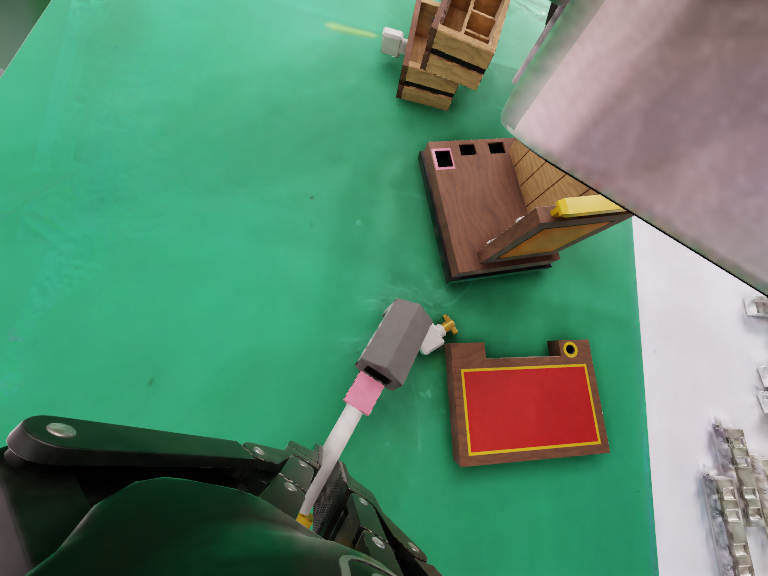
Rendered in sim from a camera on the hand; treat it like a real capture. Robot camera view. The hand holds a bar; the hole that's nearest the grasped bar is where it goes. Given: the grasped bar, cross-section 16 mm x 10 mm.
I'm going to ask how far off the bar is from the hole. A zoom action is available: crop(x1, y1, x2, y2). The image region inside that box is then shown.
crop(310, 360, 450, 500)
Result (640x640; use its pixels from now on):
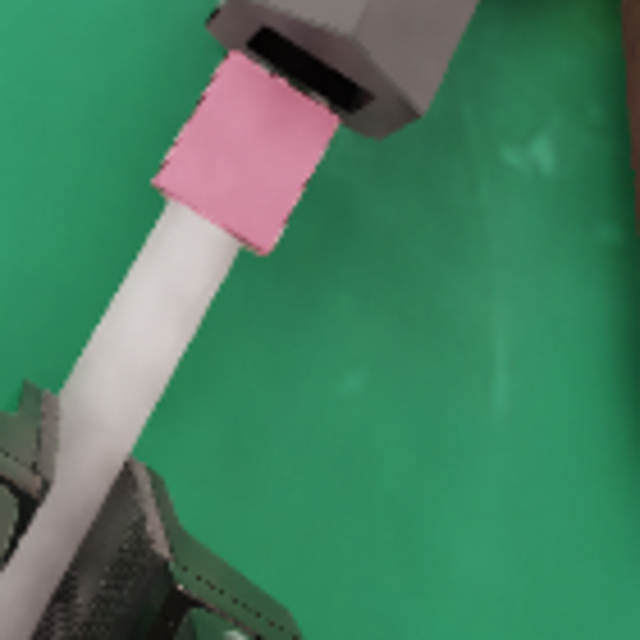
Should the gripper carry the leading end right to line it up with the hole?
Yes
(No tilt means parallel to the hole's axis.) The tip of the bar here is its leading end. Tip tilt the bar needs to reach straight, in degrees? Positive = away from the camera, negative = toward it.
+10°
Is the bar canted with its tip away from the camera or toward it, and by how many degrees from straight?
Tip toward the camera, 10°
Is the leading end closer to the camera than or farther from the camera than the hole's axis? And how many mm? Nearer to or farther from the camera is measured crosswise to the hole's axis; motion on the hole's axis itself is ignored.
Closer, 1 mm
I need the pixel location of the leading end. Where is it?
(281, 86)
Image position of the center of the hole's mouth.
(308, 70)
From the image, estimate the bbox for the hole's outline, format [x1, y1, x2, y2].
[243, 23, 378, 115]
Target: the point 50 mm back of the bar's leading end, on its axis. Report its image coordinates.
(52, 498)
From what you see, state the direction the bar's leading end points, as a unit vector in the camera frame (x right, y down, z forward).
[0.48, -0.76, 0.43]
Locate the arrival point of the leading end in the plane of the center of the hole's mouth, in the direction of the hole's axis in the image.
(295, 60)
